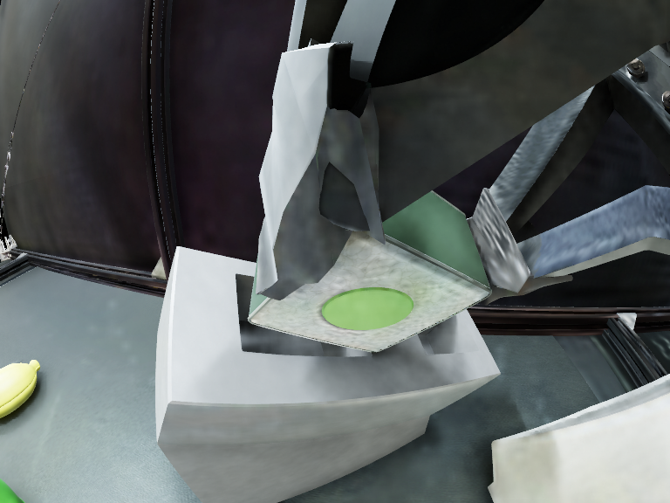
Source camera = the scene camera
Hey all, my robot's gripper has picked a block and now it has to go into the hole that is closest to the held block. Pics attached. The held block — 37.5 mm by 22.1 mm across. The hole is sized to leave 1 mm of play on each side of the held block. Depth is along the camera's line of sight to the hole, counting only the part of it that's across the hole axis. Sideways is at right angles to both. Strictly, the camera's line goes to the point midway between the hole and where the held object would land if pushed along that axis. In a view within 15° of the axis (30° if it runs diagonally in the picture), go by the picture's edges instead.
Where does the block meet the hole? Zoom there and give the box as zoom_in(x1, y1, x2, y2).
zoom_in(120, 120, 460, 460)
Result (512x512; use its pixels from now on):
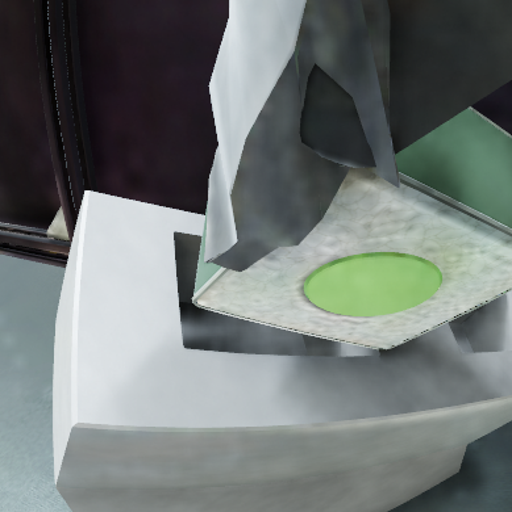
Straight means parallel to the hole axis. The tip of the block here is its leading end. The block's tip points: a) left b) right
a
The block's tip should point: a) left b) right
b
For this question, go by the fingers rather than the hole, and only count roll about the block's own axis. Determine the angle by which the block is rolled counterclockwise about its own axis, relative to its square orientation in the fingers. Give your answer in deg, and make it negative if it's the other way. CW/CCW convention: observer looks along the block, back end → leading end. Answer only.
-9
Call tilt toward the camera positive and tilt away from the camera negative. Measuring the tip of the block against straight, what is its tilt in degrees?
-8°
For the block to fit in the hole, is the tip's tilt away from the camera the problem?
Yes
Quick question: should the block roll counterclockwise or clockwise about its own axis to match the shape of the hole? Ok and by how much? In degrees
Counterclockwise, 9°
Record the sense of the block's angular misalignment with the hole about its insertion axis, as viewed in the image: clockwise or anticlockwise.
clockwise
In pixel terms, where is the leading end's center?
x=298, y=274
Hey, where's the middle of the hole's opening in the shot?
x=280, y=297
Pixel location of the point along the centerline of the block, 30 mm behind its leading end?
x=420, y=181
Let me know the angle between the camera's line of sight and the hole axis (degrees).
45°
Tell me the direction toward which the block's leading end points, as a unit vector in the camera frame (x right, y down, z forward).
[-0.57, 0.51, 0.65]
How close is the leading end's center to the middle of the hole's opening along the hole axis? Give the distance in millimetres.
8.0 mm
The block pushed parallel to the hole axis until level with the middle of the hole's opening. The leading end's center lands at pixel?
x=276, y=299
